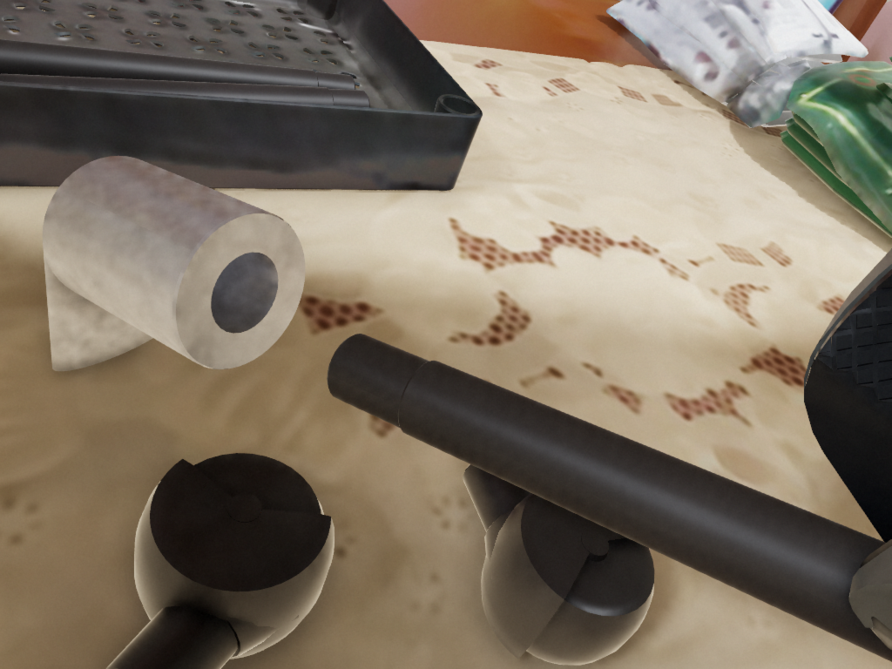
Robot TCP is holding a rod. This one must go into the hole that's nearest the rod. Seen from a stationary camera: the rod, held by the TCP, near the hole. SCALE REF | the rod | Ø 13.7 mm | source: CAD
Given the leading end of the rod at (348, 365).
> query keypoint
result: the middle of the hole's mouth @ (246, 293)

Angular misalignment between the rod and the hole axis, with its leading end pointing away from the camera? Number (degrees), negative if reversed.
-1
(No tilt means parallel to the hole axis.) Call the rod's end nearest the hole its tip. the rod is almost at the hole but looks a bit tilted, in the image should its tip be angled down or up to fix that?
its tip should be angled up.
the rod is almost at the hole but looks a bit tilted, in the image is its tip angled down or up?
its tip is angled down.
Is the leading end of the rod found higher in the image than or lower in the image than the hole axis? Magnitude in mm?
lower, 3.5 mm
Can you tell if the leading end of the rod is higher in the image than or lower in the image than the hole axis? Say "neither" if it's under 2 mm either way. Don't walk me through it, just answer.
lower
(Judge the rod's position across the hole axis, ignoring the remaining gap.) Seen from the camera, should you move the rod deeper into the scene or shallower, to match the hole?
Shallower
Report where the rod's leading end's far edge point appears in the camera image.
(364, 373)
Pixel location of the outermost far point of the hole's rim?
(271, 306)
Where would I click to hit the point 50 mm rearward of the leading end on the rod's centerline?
(600, 475)
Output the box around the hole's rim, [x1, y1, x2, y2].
[211, 252, 278, 333]
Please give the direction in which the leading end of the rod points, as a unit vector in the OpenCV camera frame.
[-0.84, -0.32, 0.45]
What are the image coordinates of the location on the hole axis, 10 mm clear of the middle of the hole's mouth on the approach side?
(282, 310)
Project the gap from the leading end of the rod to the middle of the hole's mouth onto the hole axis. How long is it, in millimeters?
25.3 mm
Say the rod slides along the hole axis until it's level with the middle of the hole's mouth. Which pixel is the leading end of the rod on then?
(254, 317)
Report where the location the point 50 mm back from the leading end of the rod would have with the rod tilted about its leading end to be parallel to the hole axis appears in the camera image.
(592, 490)
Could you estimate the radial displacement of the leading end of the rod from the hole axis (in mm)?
6.3 mm
